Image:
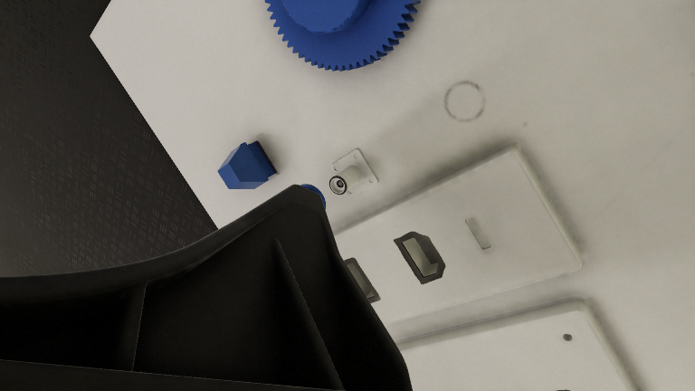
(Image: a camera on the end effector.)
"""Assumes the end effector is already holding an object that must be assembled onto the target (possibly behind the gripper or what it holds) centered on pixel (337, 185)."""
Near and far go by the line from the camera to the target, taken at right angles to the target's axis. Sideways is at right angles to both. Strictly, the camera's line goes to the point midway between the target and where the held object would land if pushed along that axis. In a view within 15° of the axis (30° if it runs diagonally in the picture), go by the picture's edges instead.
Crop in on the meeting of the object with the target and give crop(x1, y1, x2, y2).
crop(260, 160, 360, 260)
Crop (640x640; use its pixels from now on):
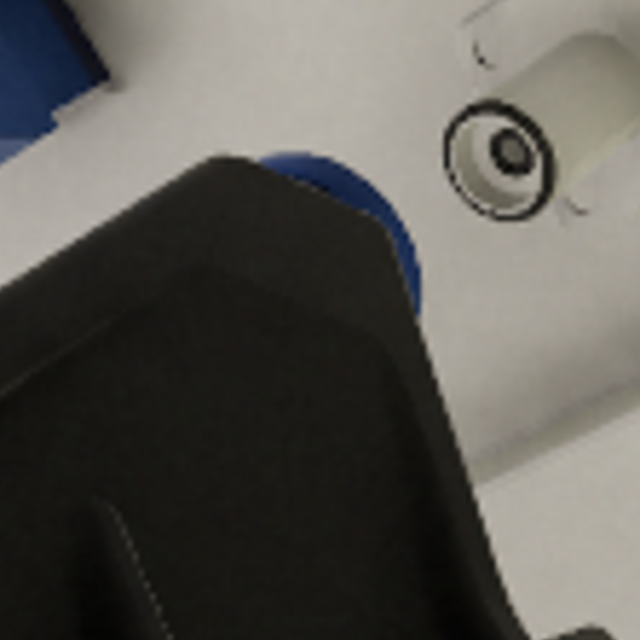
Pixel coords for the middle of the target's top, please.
[495, 164]
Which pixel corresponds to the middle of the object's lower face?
[315, 268]
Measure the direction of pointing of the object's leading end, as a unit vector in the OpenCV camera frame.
[0.40, -0.31, 0.86]
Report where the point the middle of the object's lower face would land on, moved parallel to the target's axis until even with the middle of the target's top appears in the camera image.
[482, 145]
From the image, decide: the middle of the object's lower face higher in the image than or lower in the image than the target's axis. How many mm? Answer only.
higher, 1.5 mm
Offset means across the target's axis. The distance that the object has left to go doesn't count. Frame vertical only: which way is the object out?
Toward the top
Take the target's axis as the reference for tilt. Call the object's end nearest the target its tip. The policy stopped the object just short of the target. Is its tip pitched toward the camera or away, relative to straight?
Its tip is pitched away from the camera.
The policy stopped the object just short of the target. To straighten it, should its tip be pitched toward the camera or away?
Its tip should be pitched toward the camera.
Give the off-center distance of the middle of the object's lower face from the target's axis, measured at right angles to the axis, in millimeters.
1.5 mm
